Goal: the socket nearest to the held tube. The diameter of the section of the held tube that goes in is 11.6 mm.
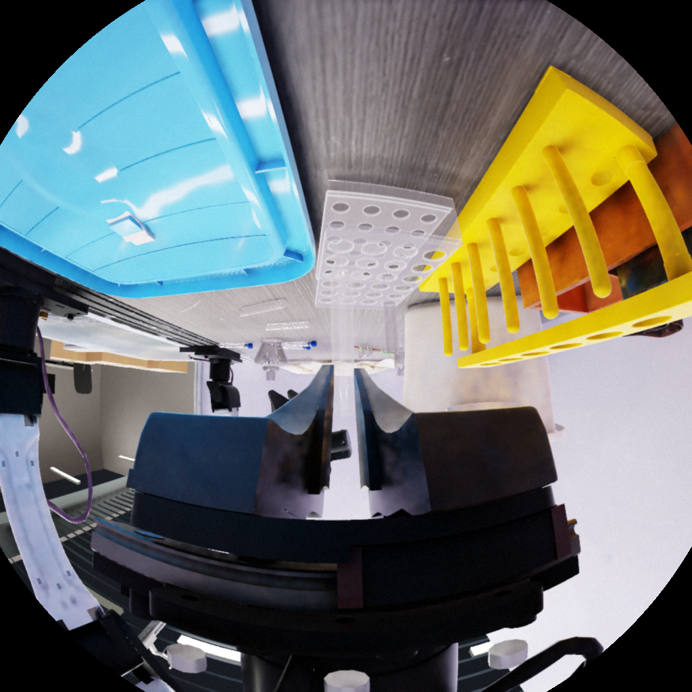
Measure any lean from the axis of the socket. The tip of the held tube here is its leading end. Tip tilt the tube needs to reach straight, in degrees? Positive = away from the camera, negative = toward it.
+15°

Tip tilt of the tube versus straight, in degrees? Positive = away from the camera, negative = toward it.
-15°
